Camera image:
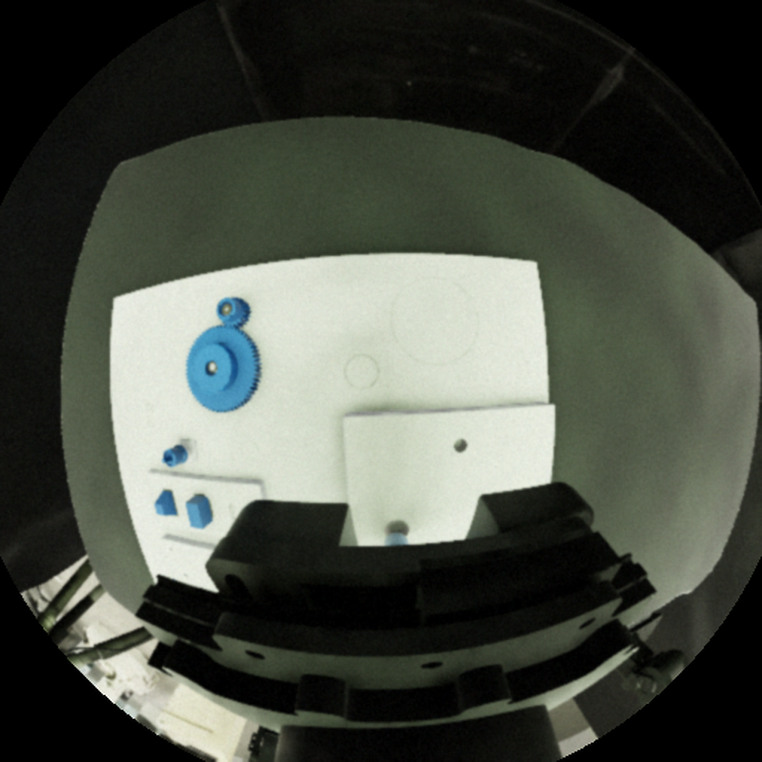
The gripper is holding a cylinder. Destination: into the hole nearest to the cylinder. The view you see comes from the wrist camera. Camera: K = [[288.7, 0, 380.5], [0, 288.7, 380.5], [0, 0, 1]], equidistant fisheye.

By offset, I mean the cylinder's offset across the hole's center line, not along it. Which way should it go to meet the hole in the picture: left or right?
Right

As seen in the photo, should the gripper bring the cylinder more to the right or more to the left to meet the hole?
It should bring it more to the right.
